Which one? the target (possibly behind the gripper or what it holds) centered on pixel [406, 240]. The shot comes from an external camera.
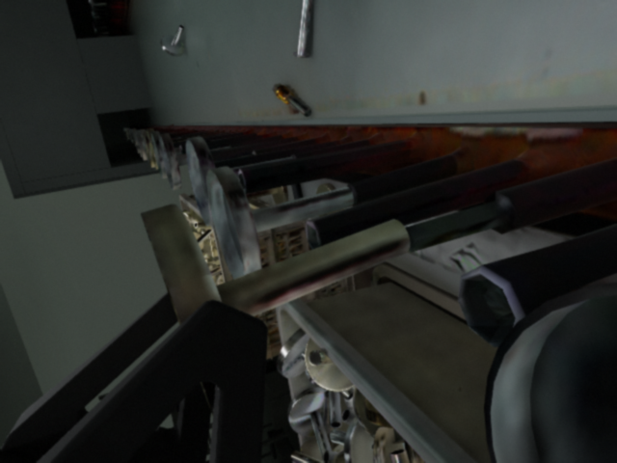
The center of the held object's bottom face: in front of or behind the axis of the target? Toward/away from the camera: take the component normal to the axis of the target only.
Behind
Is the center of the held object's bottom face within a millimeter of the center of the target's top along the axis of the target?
Yes
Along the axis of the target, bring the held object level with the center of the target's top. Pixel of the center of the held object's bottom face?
(400, 235)
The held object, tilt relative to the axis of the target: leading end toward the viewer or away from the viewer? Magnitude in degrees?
Toward, 1°
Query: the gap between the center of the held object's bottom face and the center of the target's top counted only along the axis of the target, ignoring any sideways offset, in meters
0.0009 m
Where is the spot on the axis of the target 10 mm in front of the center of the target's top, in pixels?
(381, 247)
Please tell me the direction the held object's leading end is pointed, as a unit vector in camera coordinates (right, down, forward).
[0.88, -0.32, 0.35]
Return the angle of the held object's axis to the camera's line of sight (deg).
59°
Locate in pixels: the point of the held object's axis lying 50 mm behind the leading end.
(264, 289)
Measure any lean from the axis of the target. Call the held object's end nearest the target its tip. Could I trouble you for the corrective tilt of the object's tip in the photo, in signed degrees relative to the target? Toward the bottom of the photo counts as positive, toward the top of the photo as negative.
+5°
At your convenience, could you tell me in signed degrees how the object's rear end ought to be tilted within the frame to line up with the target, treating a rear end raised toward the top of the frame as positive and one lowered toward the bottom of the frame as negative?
+5°
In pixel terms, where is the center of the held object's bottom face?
(398, 236)
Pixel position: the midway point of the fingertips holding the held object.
(218, 292)
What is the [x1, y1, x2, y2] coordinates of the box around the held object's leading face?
[387, 219, 410, 253]
